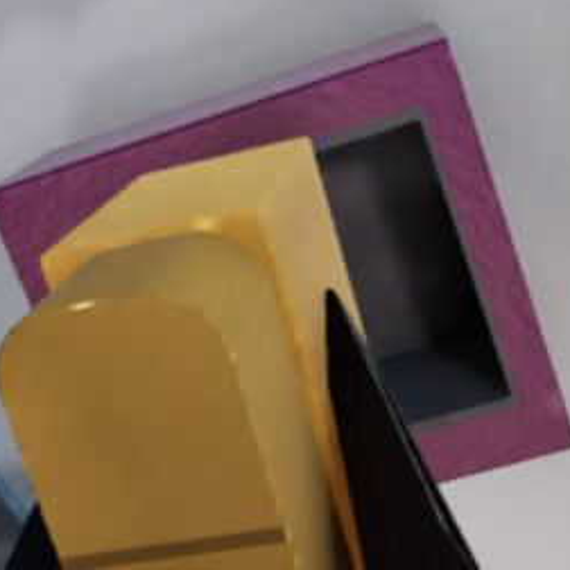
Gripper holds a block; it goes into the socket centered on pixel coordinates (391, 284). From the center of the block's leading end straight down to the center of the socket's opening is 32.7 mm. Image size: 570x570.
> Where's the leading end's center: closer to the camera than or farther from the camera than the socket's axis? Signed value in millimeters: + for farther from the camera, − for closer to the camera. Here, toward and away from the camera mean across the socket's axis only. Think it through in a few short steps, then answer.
Leading end at (272, 323), socket at (391, 284)
Gap along the axis ≈ 32.7 mm
Pushed straight in, it lands at (289, 256)
Its miss has a component of 16.7 px closer to the camera
Scale that way ≈ 4.46 px/mm
Offset = 16.7 / 4.46 = 3.7 mm
=> -3.7
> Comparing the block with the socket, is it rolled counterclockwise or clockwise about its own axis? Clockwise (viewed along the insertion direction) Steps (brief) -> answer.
Across its leading end, its midline runs from (190, 338) to (356, 306)
Matched to the socket, that would run from (192, 344) to (355, 301)
So it's rolled about 4° clockwise
=> Clockwise
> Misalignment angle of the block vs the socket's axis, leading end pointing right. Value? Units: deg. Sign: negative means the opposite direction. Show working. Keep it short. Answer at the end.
Leading end at (272, 323)
50 mm back along its center line: (188, 509)
If it were straight, that would be at (223, 505)
The difference has a component of 34.8 px left
At about 8.42 px/mm, that's 34.8 / 8.42 = 4.1 mm
Its tail end leans asin(4.1 / 50) = 5° that way, so its leading end points right
=> 5
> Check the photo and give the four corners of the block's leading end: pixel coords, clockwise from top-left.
(138, 175), (309, 135), (401, 466), (238, 491)
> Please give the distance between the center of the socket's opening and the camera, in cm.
18.6 cm
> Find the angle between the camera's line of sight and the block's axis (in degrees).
28°
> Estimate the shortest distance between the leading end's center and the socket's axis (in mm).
22.4 mm
